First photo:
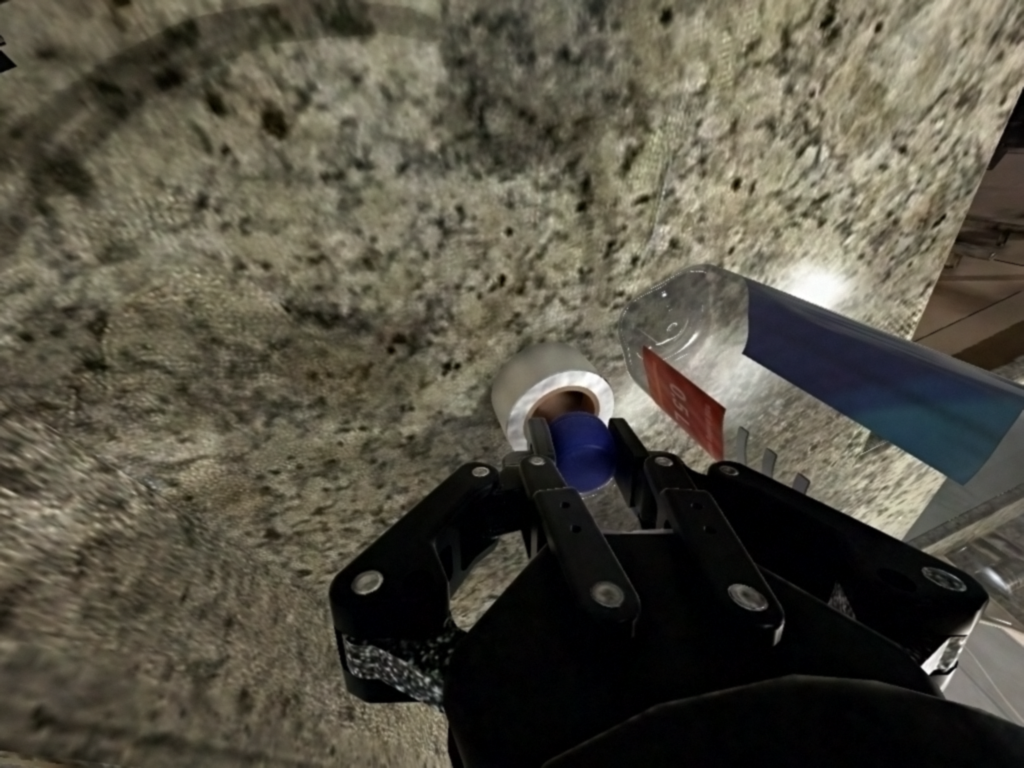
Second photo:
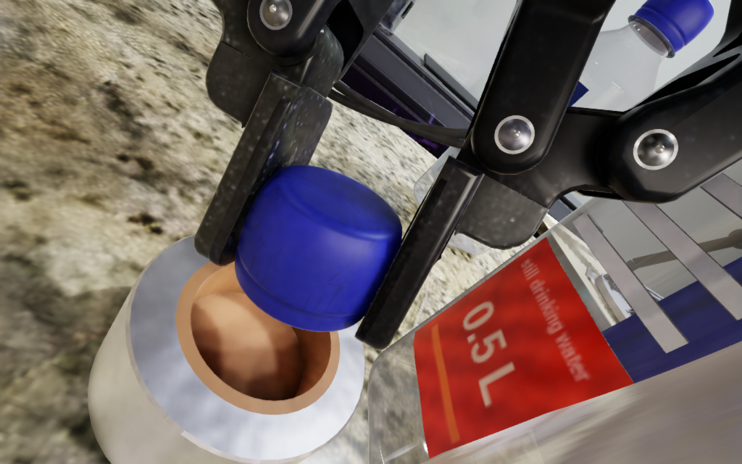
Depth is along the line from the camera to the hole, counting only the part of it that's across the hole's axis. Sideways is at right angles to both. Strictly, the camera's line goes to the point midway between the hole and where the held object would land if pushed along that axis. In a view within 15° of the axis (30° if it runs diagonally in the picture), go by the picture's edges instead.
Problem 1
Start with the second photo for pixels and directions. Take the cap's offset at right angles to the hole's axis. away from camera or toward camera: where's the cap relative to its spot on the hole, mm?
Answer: away from camera, 2 mm
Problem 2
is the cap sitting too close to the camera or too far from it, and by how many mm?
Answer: too far from the camera, 2 mm
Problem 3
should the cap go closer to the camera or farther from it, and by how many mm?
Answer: closer to the camera, 2 mm
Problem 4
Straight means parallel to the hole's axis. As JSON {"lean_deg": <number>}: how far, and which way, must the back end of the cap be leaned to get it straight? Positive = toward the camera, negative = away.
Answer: {"lean_deg": 4}
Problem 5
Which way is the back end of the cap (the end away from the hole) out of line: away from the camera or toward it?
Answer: Away from the camera
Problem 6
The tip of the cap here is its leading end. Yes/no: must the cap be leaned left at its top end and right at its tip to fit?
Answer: no
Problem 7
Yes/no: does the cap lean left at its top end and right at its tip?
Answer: yes
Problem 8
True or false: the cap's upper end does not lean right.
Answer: true
